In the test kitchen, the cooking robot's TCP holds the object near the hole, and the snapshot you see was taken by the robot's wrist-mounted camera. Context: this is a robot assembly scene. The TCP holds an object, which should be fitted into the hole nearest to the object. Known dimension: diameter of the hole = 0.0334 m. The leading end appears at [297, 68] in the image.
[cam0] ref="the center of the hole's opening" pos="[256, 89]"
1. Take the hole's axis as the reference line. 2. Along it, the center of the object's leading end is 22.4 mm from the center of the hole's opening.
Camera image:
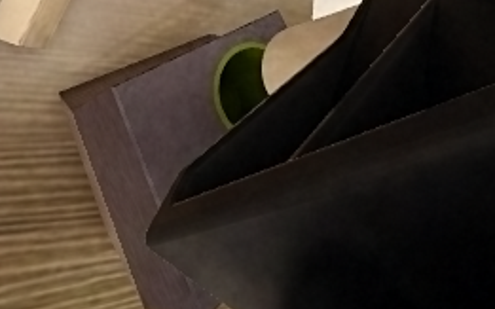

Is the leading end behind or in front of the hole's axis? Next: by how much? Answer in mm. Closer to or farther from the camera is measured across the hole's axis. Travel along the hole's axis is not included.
3.8 mm behind
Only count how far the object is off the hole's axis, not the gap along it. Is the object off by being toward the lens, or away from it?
Away from the lens, 3.8 mm.
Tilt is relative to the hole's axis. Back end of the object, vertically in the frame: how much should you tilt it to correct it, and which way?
6°, up
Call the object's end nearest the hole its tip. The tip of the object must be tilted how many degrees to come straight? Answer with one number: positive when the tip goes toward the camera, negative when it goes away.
+10°
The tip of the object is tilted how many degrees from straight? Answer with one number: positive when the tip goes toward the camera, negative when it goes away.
-10°
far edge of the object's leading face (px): [328, 56]
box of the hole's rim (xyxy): [218, 47, 290, 136]
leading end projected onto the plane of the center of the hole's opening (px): [263, 82]
